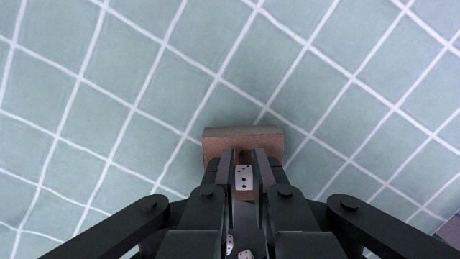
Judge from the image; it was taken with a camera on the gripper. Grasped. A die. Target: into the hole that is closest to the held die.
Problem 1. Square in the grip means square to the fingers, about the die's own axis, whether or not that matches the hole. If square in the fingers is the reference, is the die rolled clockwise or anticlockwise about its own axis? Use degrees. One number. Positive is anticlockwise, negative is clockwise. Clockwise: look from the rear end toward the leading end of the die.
1
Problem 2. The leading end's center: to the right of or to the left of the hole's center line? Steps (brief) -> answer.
Leading end at [243, 172], hole at [252, 161]
Gap along the axis ≈ 5.8 mm
Pushed straight in, it lands at [242, 167]
Its miss has a component of 10.8 px to the left
Scale that way ≈ 1.56 px/mm
Offset = 10.8 / 1.56 = 6.9 mm
=> Left
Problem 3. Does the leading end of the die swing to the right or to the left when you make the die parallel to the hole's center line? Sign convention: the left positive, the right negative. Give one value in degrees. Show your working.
Leading end at [243, 172]
10 mm back along its center line: [243, 181]
If it were straight, that would be at [245, 181]
The difference has a component of 1.5 px to the left
At about 1.78 px/mm, that's 1.5 / 1.78 = 0.8 mm
Its rear end leans asin(0.8 / 10) = 5° that way, so its leading end points to the right
=> 5
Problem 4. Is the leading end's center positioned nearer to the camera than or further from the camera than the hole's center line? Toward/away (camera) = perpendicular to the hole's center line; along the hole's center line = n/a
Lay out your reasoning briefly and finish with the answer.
Leading end at [243, 172], hole at [252, 161]
Gap along the axis ≈ 5.8 mm
Pushed straight in, it lands at [242, 167]
Its miss has a component of 3.1 px further from the camera
Scale that way ≈ 1.4 px/mm
Offset = 3.1 / 1.4 = 2.2 mm
=> Further
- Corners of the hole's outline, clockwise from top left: [238, 150], [266, 148], [265, 173], [239, 174]
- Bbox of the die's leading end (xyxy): [234, 163, 252, 179]
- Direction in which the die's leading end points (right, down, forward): [0.05, -0.32, 0.94]
